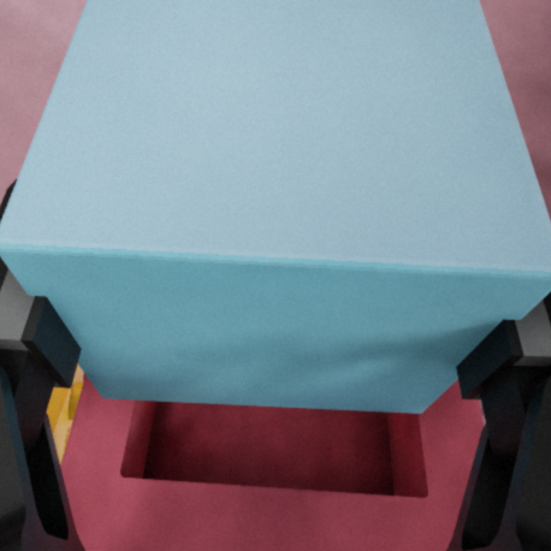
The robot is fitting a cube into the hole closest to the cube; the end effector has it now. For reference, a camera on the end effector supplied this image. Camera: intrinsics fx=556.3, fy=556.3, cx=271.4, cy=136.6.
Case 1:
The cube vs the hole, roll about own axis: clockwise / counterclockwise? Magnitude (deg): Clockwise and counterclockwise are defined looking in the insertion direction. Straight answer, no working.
counterclockwise, 1 degree
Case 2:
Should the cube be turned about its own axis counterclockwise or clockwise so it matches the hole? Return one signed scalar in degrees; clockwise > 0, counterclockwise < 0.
1
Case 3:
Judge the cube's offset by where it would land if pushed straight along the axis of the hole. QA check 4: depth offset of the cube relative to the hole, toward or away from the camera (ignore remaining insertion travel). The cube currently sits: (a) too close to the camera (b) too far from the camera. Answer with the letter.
b
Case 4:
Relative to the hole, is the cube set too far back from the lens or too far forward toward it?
Too far back from the lens, 7.9 mm.
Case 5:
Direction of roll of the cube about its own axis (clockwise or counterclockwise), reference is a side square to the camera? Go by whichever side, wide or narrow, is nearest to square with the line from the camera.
counterclockwise
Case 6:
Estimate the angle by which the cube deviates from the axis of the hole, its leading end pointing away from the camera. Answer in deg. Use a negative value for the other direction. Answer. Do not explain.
5
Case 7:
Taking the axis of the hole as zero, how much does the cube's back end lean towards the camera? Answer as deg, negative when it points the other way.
5
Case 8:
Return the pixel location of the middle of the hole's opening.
[280, 338]
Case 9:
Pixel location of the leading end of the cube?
[268, 260]
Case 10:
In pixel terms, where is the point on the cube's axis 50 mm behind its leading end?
[279, 140]
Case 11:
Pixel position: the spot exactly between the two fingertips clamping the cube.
[276, 175]
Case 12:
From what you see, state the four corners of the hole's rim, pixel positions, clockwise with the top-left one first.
[172, 223], [395, 239], [429, 498], [119, 477]
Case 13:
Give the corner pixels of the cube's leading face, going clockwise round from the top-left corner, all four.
[153, 146], [391, 159], [423, 415], [100, 399]
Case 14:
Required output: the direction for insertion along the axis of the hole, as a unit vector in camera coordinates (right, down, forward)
[-0.05, 0.69, 0.72]
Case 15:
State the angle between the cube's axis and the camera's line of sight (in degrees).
26 degrees
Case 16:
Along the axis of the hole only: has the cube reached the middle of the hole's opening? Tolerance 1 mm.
no
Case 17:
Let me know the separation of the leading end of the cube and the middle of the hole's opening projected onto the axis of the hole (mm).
27.1 mm
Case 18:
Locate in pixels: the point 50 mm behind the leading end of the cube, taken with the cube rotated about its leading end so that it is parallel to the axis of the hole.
[281, 122]
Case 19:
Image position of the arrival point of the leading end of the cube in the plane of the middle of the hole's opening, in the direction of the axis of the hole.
[264, 310]
